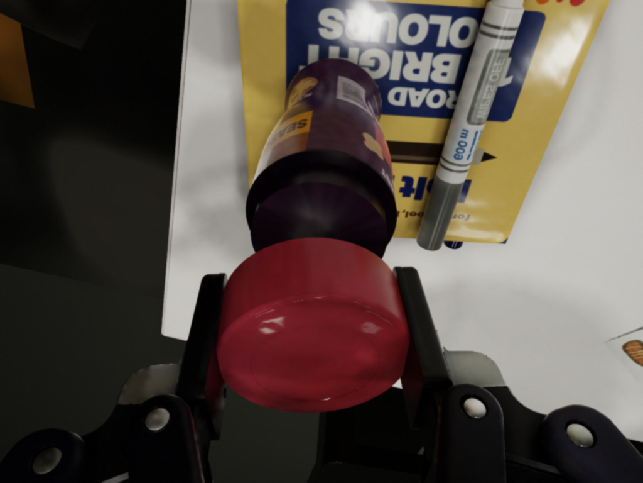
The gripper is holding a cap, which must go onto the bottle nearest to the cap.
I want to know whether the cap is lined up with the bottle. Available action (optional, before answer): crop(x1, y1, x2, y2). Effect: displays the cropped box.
crop(100, 60, 430, 390)
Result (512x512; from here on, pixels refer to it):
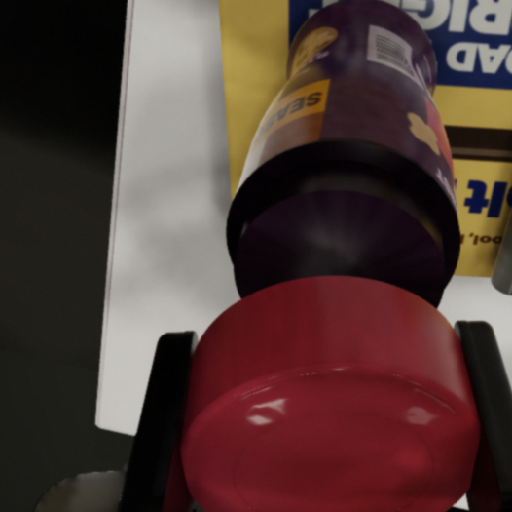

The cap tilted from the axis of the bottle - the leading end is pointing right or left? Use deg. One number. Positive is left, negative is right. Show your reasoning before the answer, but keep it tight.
Leading end at [328, 378]
20 mm back along its center line: [333, 471]
If it were straight, that would be at [318, 470]
The difference has a component of 15.1 px right
At about 6.22 px/mm, that's 15.1 / 6.22 = 2.4 mm
Its back end leans asin(2.4 / 20) = 7° that way, so its leading end points left
=> +7

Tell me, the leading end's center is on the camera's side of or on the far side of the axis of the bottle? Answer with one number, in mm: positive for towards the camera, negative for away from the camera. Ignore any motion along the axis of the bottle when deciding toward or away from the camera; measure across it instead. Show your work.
Leading end at [328, 378], bottle at [338, 281]
Gap along the axis ≈ 19.4 mm
Pushed straight on, it lands at [336, 308]
Its miss has a component of 27.3 px away from the camera
Scale that way ≈ 3.78 px/mm
Offset = 27.3 / 3.78 = 7.2 mm
=> -7.2

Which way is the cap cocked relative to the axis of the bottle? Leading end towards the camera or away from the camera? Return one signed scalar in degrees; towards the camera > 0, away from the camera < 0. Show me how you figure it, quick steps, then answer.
If it were straight, the cap would be seen about 47° from end-on
It's seen about 48° from end-on
Its back end leans 48 - 47 = 1° away from the camera, so its leading end points towards the camera
=> +1

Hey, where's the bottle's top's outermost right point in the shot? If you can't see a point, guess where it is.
[444, 292]

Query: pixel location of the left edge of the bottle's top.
[232, 269]

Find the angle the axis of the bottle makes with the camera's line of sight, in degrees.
39°

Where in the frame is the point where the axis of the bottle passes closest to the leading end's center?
[331, 350]
